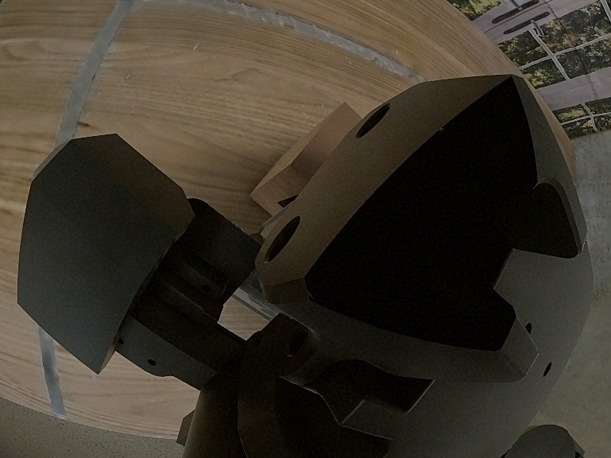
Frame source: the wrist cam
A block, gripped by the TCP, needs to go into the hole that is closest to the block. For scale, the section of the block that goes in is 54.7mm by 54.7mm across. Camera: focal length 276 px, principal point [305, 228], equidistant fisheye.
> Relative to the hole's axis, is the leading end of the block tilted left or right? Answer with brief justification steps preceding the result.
Leading end at [311, 238]
50 mm back along its center line: [271, 306]
If it were straight, that would be at [264, 302]
The difference has a component of 7.7 px right
At about 1.69 px/mm, that's 7.7 / 1.69 = 4.6 mm
Its rear end leans asin(4.6 / 50) = 5° that way, so its leading end points left
Final answer: Left

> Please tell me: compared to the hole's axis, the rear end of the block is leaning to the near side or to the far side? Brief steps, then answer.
If it were straight, the block would be seen about 78° from end-on
It's seen about 65° from end-on
Its rear end leans 78 - 65 = 13° to the near side, so its leading end points to the far side
Final answer: Near side

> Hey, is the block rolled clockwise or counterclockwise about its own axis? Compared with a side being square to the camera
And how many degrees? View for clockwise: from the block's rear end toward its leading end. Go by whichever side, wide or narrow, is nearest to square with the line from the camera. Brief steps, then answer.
Across its leading end, its midline runs from [277, 211] to [342, 262]
Square to the camera, that would run from [274, 216] to [348, 259]
So it's rolled about 18° clockwise
Final answer: Clockwise, 18°

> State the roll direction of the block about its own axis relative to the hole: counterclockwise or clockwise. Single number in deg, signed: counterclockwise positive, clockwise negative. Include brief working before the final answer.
Across its leading end, its midline runs from [277, 211] to [342, 262]
Matched to the hole, that would run from [278, 211] to [341, 262]
So it's rolled about 2° counterclockwise
Final answer: 2

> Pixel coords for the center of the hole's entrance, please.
[320, 226]

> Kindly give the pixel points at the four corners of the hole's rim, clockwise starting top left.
[276, 202], [303, 192], [373, 255], [332, 249]

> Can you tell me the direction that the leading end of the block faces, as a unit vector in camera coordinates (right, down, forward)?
[0.47, -0.77, 0.44]

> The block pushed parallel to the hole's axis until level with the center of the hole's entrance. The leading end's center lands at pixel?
[320, 225]

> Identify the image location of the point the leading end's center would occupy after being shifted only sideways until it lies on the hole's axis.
[311, 238]

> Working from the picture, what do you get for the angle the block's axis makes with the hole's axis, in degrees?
14°
